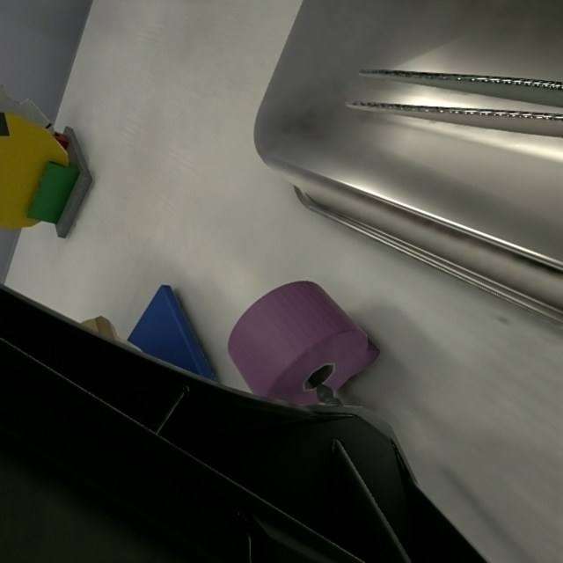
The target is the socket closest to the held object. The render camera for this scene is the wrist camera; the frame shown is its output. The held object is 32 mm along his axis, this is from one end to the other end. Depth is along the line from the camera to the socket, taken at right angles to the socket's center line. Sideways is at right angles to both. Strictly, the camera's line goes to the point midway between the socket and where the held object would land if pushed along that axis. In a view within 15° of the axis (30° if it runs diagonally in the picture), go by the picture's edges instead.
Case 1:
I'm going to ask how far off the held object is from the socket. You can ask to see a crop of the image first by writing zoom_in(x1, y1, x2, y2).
zoom_in(250, 340, 350, 440)
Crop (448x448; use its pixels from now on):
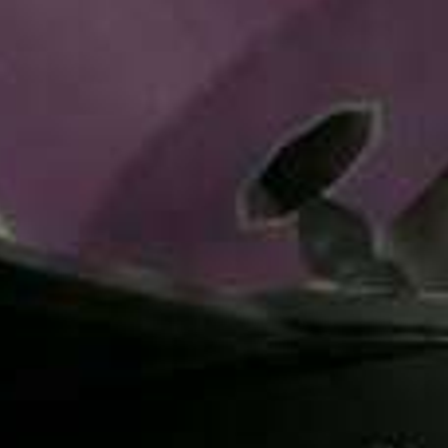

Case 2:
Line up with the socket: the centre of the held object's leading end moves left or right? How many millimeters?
right, 1.9 mm

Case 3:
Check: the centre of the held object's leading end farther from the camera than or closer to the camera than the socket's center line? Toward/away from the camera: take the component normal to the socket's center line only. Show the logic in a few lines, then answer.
Leading end at (307, 203), socket at (309, 166)
Gap along the axis ≈ 3.8 mm
Pushed straight in, it lands at (279, 166)
Its miss has a component of 18.4 px closer to the camera
Scale that way ≈ 4.82 px/mm
Offset = 18.4 / 4.82 = 3.8 mm
Answer: closer

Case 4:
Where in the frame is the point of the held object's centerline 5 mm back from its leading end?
(345, 254)

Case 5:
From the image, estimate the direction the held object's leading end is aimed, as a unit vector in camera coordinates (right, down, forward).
[-0.51, -0.61, 0.61]

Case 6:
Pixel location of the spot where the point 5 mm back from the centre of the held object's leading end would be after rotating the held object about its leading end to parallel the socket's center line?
(346, 254)
